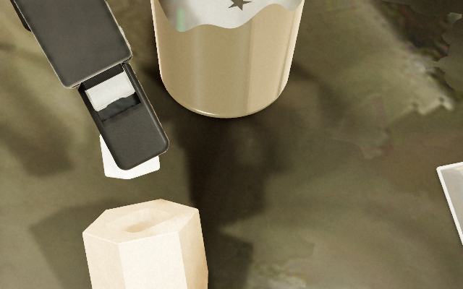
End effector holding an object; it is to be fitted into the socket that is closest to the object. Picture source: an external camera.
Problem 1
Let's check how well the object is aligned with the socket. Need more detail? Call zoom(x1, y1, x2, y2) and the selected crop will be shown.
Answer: zoom(80, 120, 220, 260)
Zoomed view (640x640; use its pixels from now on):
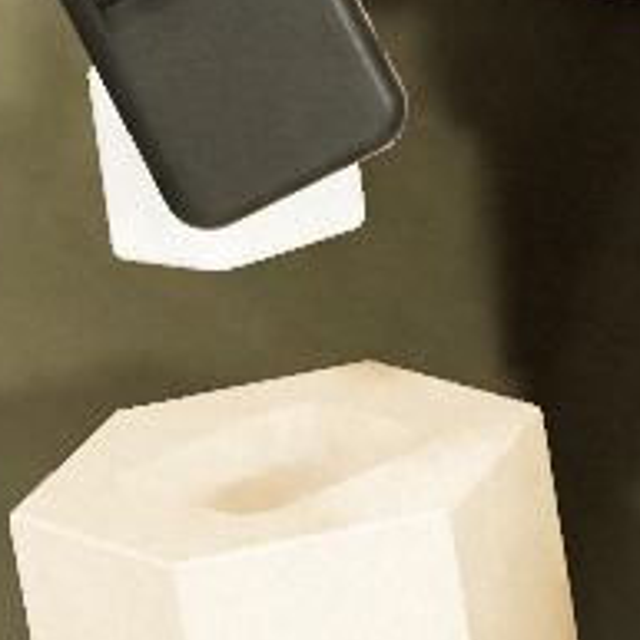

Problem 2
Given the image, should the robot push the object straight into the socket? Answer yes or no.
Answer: No. Tilt the object's rear end 4° to the near side, pivoting on its leading end. Then guide it straight in.

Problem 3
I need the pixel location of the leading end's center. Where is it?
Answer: (240, 242)

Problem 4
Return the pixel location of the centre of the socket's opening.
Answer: (276, 458)

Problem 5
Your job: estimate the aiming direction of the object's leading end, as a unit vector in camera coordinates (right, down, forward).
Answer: [0.11, 0.96, 0.24]

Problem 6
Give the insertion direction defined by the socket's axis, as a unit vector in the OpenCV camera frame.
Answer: [0.14, 0.94, 0.31]

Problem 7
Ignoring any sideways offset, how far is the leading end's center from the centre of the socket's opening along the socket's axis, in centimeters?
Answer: 2.0 cm

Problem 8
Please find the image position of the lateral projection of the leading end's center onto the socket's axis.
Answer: (239, 241)

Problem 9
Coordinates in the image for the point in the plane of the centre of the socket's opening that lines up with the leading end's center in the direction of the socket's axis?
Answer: (277, 458)
